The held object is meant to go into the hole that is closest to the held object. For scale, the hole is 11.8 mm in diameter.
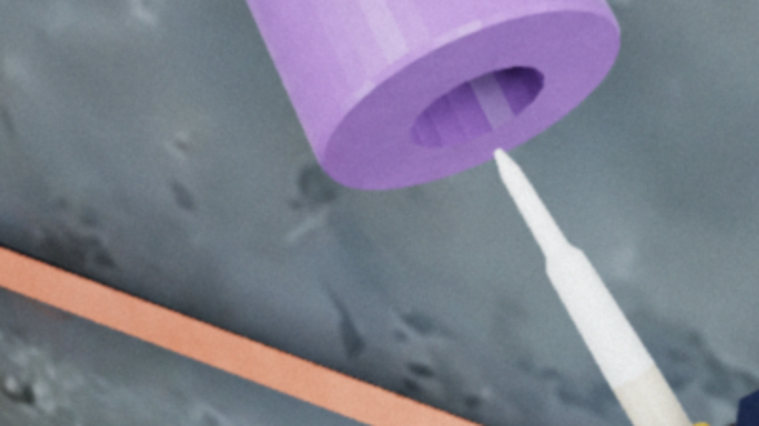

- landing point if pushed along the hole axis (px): (470,96)
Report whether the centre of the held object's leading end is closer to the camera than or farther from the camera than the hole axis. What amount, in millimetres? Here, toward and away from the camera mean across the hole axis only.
3.1 mm closer
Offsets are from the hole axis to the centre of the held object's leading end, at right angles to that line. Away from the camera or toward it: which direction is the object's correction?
Away from the camera.
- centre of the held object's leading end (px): (497,150)
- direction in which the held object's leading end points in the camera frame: [-0.52, -0.86, 0.03]
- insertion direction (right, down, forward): [-0.45, -0.87, 0.22]
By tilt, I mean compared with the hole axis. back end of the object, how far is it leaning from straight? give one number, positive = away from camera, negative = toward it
+11°
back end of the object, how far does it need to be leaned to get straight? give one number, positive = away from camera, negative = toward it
-11°
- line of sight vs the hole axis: 68 degrees
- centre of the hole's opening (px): (478,108)
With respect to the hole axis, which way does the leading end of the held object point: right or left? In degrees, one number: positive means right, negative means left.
-5
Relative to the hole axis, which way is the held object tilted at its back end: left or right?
right
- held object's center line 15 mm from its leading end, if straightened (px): (584,325)
